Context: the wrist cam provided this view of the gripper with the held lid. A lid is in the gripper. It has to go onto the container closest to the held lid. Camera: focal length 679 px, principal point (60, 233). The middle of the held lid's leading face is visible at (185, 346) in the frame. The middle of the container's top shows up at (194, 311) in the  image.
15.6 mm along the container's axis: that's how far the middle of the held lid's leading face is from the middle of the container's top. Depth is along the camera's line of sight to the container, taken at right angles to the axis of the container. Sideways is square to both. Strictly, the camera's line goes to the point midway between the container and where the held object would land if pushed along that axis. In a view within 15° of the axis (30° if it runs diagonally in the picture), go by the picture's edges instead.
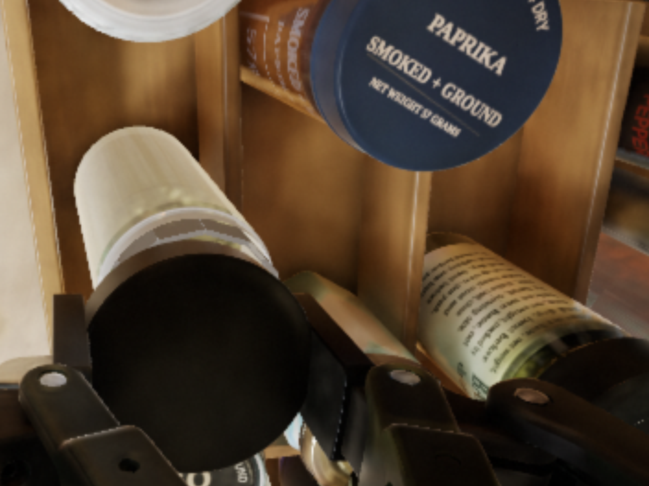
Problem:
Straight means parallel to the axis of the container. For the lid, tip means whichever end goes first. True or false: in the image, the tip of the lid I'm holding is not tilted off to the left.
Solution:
False

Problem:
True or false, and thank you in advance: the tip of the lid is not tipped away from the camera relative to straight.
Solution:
False

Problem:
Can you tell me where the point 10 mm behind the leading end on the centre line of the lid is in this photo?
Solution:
(195, 364)

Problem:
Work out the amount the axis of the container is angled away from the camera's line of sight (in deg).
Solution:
32 degrees

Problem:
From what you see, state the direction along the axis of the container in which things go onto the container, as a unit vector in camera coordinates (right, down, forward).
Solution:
[-0.04, -0.38, 0.93]

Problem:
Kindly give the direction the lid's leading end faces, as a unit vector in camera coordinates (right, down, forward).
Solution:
[-0.04, -0.23, 0.97]

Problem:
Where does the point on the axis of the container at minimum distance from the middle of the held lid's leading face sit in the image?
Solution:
(210, 344)

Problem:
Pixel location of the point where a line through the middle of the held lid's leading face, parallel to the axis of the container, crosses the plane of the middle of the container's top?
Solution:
(172, 313)
